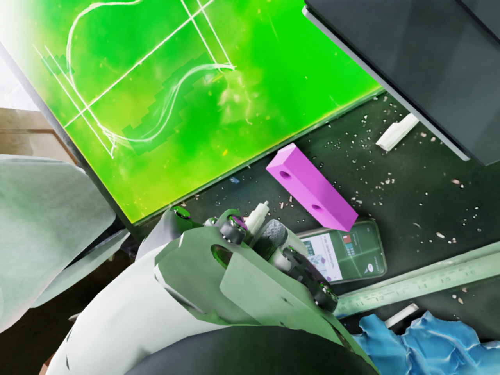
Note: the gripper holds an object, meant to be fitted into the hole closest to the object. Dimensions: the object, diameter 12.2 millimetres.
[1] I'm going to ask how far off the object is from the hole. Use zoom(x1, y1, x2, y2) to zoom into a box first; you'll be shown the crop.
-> zoom(210, 150, 320, 260)
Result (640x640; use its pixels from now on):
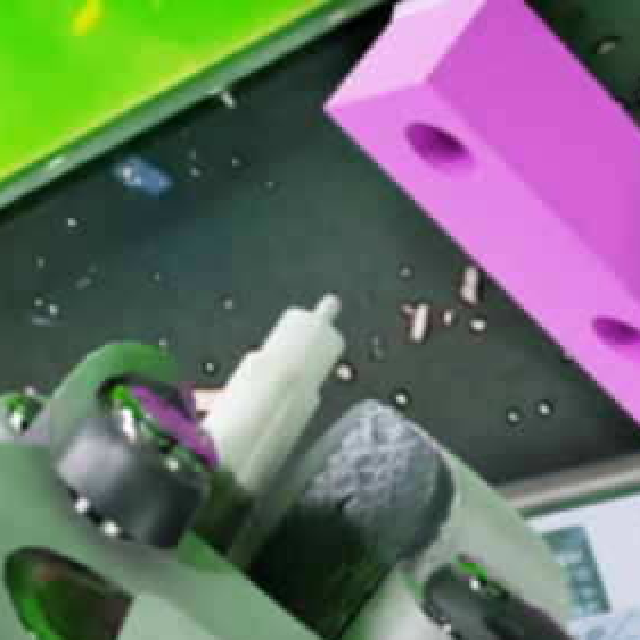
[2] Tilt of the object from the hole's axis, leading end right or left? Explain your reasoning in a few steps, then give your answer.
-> Leading end at (335, 297)
30 mm back along its center line: (226, 466)
If it were straight, that would be at (211, 462)
The difference has a component of 14.1 px right
At about 7.3 px/mm, that's 14.1 / 7.3 = 1.9 mm
Its back end leans asin(1.9 / 30) = 4° that way, so its leading end points left
Final answer: Left
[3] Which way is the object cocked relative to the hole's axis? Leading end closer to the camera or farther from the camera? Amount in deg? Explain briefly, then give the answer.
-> If it were straight, the object would be seen about 74° from end-on
It's seen about 66° from end-on
Its back end leans 74 - 66 = 8° closer to the camera, so its leading end points farther from the camera
Final answer: Farther, 8°
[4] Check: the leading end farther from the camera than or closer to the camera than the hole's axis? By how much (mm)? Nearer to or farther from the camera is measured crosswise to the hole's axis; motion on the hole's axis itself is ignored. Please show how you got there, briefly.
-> Leading end at (335, 297), hole at (441, 152)
Gap along the axis ≈ 27.9 mm
Pushed straight in, it lands at (439, 158)
Its miss has a component of 6.1 px farther from the camera
Scale that way ≈ 2.75 px/mm
Offset = 6.1 / 2.75 = 2.2 mm
Final answer: Farther, 2.2 mm
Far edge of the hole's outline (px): (431, 166)
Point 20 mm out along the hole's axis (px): (367, 251)
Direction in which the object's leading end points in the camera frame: [0.53, -0.74, 0.41]
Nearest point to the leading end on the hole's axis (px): (336, 292)
